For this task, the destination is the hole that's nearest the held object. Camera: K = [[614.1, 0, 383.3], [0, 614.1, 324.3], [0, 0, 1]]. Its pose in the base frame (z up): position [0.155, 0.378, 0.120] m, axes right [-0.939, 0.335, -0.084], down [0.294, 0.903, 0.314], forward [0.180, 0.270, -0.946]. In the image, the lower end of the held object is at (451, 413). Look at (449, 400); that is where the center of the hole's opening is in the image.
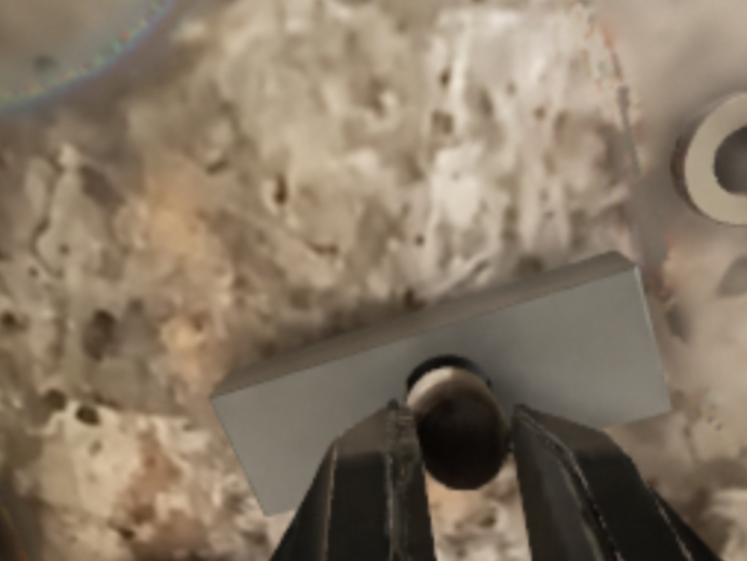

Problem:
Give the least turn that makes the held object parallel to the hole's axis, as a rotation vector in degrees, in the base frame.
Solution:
[-9, 7, 0]
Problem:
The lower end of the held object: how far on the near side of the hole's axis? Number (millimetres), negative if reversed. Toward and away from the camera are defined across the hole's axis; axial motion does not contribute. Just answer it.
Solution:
-0.8
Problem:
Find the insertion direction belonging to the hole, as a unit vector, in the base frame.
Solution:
[0.00, 0.00, -1.00]
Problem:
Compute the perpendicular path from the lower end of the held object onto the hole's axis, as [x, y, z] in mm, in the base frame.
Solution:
[-0.1, -0.8, 0.0]
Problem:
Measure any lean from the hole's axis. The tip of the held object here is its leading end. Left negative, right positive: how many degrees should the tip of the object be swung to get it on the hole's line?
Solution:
4°
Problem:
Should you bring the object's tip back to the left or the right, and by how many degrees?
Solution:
The right, 4°
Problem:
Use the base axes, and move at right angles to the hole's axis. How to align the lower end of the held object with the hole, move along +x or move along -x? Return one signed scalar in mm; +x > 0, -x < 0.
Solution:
-0.1
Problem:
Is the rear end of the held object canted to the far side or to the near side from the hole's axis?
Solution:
Near side
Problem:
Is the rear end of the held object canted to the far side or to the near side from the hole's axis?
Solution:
Near side
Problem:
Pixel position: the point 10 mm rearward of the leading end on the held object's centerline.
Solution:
(456, 430)
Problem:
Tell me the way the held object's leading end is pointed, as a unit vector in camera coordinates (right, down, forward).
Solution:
[0.02, -0.14, 0.99]
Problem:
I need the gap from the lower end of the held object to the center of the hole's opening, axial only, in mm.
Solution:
3.6
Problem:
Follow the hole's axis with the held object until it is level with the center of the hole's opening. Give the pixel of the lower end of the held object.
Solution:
(450, 404)
